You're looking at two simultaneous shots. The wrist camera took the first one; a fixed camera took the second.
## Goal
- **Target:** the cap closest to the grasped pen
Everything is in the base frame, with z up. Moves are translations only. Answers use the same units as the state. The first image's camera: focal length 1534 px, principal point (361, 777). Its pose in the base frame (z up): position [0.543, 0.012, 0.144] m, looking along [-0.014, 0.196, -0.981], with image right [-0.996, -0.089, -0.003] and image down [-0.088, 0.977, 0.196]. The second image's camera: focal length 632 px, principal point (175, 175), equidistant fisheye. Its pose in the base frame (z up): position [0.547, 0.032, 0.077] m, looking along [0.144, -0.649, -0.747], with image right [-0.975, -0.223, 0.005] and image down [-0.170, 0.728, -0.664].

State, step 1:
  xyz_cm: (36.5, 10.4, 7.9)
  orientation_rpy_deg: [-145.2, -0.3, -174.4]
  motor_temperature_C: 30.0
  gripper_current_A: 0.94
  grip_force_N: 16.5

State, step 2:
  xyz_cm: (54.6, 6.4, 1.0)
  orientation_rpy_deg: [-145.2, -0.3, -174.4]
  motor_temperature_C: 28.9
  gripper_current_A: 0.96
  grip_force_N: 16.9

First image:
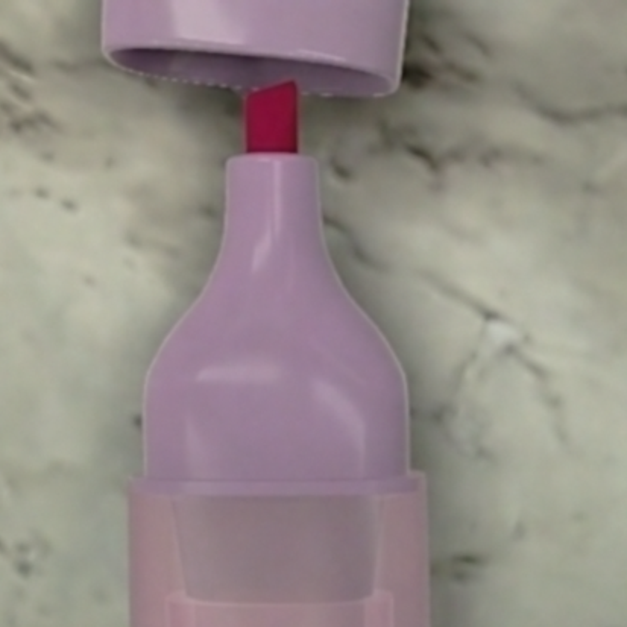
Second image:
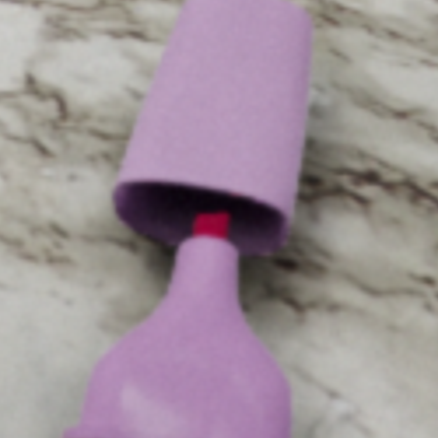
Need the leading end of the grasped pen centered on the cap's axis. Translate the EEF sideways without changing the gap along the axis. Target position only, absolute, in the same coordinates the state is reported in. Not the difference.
(54.8, 6.4, 0.6)
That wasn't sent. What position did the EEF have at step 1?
(36.5, 10.4, 7.9)
